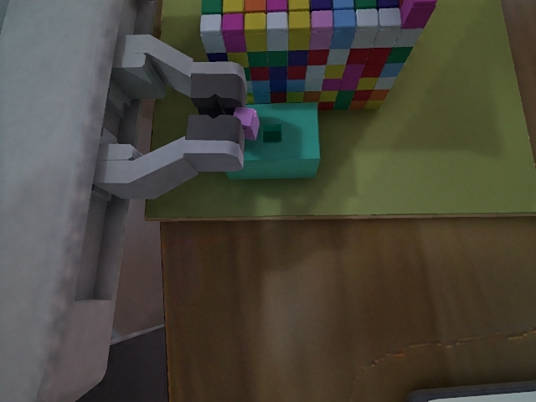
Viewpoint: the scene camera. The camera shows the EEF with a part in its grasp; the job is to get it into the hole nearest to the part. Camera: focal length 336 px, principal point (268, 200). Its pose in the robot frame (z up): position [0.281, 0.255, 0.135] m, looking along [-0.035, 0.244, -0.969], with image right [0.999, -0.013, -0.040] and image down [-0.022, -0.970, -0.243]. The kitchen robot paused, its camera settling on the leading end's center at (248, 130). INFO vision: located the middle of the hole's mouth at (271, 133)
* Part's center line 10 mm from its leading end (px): (243, 118)
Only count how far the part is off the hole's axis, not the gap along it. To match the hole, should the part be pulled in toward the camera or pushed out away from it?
Pushed out
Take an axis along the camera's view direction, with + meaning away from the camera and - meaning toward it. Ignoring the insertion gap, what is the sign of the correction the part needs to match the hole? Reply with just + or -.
+
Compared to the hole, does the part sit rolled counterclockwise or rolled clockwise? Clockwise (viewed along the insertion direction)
Clockwise
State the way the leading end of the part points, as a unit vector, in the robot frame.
[0.08, -0.01, -1.00]
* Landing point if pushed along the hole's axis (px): (251, 143)
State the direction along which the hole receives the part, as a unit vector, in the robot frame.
[0.00, 0.00, -1.00]
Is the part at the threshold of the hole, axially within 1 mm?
No
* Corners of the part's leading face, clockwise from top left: (241, 120), (259, 122), (255, 140), (236, 138)
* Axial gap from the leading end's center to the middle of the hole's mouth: 1.28 cm
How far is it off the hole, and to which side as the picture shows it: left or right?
9.4 mm to the left
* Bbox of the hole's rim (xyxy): [262, 124, 281, 142]
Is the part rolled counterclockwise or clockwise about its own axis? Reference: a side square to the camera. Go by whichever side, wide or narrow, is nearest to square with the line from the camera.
Clockwise
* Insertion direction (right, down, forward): [0.04, 0.24, 0.97]
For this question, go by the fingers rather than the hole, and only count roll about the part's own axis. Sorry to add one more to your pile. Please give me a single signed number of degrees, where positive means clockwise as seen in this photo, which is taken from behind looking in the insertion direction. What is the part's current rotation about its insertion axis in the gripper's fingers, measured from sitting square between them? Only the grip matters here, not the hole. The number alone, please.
9
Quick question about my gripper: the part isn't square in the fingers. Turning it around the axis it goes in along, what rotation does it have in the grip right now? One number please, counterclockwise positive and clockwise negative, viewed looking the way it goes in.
-9°
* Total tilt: 4°
